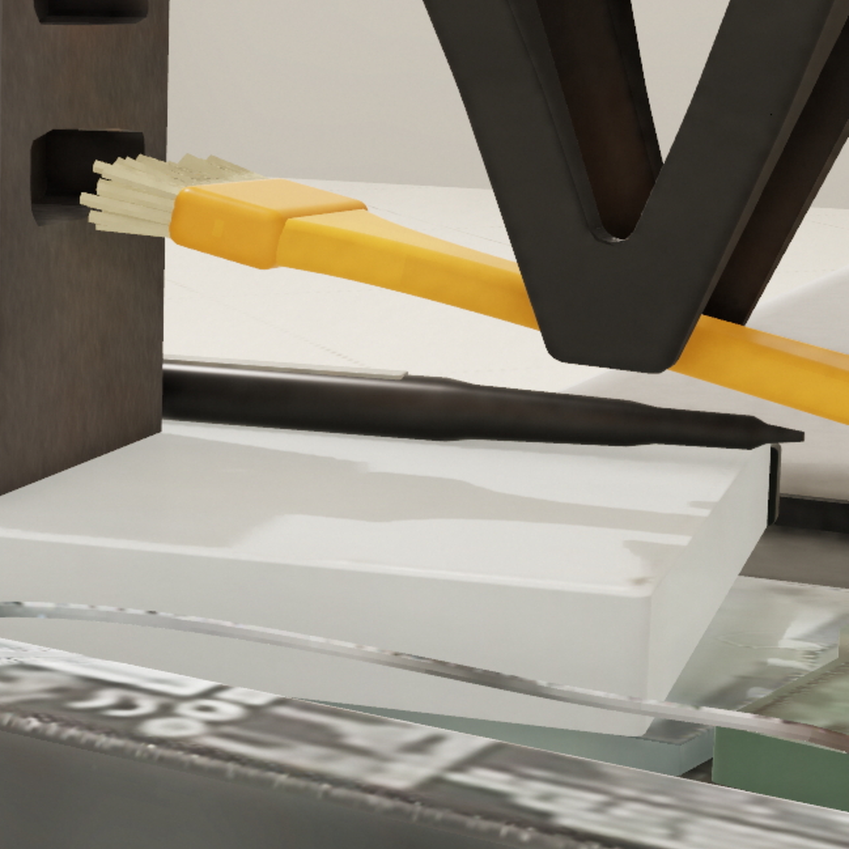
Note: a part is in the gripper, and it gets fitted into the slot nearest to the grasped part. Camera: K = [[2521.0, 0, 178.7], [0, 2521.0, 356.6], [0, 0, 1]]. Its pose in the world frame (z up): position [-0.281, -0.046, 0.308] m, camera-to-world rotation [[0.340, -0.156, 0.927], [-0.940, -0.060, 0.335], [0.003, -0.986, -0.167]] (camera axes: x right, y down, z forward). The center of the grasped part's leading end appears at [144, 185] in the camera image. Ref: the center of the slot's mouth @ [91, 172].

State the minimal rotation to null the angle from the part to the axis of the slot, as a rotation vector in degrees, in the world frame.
[-12, 0, 6]
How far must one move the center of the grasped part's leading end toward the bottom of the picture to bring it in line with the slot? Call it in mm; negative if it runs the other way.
-1.4
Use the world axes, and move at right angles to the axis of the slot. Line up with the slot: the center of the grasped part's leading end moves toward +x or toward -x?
-x
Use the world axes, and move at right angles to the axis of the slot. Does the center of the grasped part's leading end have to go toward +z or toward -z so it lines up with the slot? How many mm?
1.6 mm +z
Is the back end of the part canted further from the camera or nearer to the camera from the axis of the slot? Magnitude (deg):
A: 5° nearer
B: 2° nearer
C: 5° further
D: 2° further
A
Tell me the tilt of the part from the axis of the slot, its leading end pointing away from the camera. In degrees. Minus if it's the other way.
5
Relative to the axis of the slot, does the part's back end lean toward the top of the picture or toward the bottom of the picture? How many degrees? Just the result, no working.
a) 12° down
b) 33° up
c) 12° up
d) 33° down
a
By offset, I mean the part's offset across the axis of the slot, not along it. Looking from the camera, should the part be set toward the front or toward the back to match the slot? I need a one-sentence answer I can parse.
It should be set toward the front.
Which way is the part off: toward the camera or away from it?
Away from the camera, 2.4 mm.
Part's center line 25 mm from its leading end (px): [316, 234]
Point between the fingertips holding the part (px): [642, 358]
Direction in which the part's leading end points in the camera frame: [-0.88, -0.28, 0.39]
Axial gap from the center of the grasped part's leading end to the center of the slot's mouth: 6.6 mm
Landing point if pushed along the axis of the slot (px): [97, 183]
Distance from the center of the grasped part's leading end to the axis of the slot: 2.7 mm
